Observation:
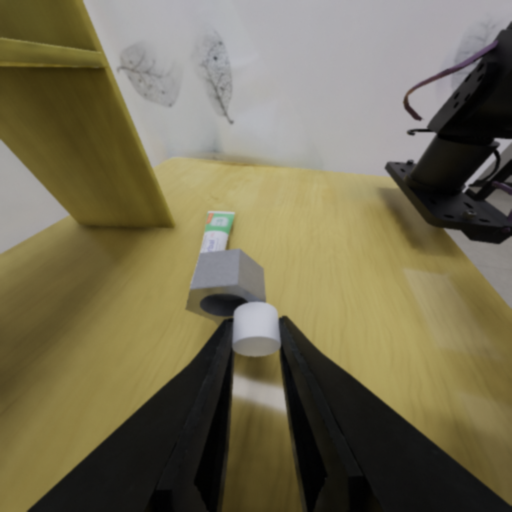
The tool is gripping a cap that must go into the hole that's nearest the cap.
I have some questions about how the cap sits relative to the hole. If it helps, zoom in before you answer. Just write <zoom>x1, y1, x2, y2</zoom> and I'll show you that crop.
<zoom>110, 230, 310, 430</zoom>
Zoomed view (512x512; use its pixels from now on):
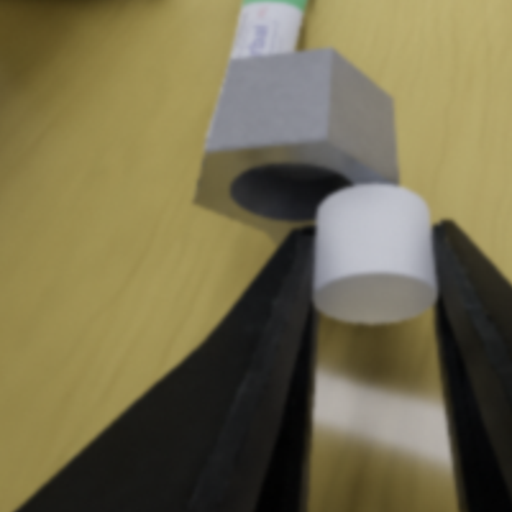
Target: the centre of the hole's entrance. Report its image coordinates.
(294, 195)
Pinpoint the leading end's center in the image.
(373, 215)
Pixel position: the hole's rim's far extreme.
(297, 221)
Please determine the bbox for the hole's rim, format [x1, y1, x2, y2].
[229, 162, 356, 221]
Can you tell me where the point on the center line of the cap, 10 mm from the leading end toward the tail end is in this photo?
(374, 259)
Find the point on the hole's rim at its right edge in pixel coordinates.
(356, 195)
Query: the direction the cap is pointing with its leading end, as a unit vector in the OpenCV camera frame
[-0.02, -0.65, 0.76]
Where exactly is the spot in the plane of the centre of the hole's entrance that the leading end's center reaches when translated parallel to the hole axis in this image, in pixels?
(372, 209)
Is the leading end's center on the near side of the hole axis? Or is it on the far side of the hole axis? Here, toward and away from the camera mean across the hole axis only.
far side
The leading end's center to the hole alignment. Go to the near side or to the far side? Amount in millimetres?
6.7 mm to the near side
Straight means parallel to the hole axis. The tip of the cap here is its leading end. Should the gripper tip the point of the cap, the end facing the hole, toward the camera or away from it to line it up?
Toward the camera
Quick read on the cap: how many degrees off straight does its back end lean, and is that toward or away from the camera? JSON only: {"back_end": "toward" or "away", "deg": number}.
{"back_end": "toward", "deg": 7}
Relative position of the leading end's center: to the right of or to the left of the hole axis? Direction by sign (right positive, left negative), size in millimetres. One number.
17.4
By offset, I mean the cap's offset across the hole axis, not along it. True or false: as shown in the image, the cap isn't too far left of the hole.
True
